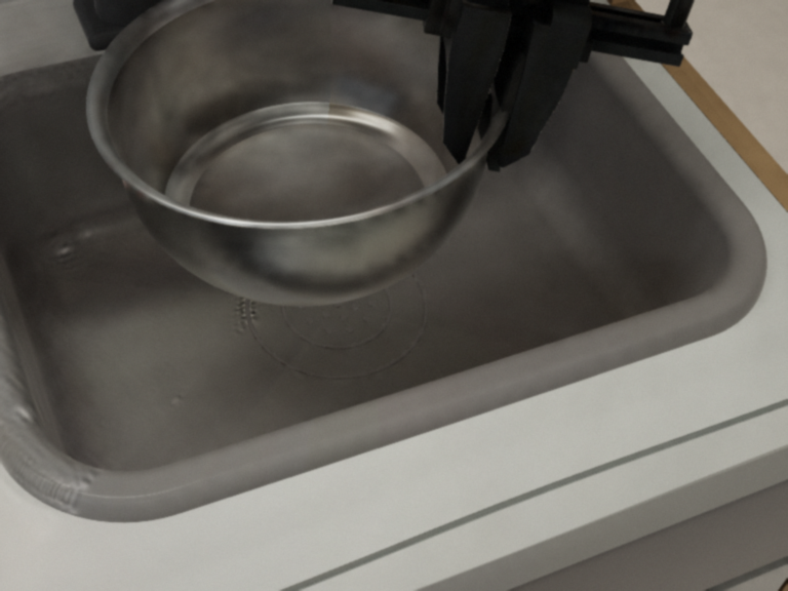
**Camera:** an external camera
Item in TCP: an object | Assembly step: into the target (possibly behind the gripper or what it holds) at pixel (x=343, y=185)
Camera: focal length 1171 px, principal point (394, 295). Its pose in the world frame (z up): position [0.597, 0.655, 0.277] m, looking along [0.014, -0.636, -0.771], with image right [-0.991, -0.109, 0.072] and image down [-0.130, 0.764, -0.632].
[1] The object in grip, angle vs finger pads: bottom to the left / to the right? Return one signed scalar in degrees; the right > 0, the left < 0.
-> 12
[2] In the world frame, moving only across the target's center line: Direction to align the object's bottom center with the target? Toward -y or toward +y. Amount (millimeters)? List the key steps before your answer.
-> Move to the right ≈ 10.7 mm, along [-0.99, -0.12, 0.00]
Move further from the camera ≈ 13.0 mm, along [0.12, -0.99, 0.00]
y: 10.7 × -0.12 + 13.0 × -0.99 = -14.2 mm
So: 14.2 mm -y
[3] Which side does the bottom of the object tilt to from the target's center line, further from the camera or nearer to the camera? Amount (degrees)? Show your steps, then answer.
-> Bottom at (309, 205)
50 mm back along its center line: (301, 79)
If it were straight, that would be at (312, 82)
The difference has a component of 2.1 px further from the camera
At about 2.35 px/mm, that's 2.1 / 2.35 = 0.9 mm
Its back end leans asin(0.9 / 50) = 1° that way, so its bottom points nearer to the camera
So: 1 deg nearer
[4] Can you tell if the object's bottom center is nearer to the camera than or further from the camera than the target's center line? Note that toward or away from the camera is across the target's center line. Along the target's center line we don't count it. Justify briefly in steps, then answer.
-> Bottom at (309, 205), target at (343, 185)
Gap along the axis ≈ 3.5 mm
Pushed straight in, it lands at (309, 213)
Its miss has a component of 29.5 px nearer to the camera
Scale that way ≈ 2.26 px/mm
Offset = 29.5 / 2.26 = 13.1 mm
So: nearer
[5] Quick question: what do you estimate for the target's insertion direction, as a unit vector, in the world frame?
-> [0.00, 0.00, -1.00]
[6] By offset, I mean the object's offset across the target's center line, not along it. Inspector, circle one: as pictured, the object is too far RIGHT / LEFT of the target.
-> Left
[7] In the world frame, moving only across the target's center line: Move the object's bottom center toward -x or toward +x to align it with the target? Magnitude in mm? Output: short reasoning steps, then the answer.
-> Move to the right ≈ 10.7 mm, along [-0.99, -0.12, 0.00]
Move further from the camera ≈ 13.0 mm, along [0.12, -0.99, 0.00]
x: 10.7 × -0.99 + 13.0 × 0.12 = -9.0 mm
So: 9.0 mm -x
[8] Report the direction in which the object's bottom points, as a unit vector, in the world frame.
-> [-0.06, 0.01, -1.00]
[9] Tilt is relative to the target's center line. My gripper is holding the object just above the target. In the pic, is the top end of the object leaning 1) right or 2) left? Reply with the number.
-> 2
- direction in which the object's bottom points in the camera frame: [-0.01, 0.65, 0.76]
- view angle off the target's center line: 45 deg
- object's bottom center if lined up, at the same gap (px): (344, 177)
